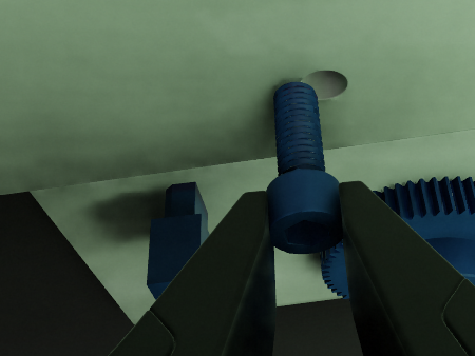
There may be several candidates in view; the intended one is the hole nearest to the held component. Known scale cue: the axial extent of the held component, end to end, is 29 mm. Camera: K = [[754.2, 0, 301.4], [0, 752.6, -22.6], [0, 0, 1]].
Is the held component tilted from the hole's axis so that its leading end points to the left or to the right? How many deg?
0°

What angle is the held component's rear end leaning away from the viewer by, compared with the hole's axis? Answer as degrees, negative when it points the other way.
-5

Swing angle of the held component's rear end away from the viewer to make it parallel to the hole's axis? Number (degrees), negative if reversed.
5

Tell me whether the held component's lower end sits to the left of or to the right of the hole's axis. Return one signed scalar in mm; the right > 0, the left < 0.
-5.5

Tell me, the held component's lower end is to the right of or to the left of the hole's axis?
left
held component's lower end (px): x=295, y=96
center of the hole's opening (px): x=323, y=85
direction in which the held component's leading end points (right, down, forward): [-0.08, -0.64, 0.76]
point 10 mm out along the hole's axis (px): x=328, y=130
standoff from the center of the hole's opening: 2.0 mm
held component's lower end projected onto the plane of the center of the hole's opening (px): x=294, y=87
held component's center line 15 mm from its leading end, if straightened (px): x=301, y=167
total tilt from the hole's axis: 5°
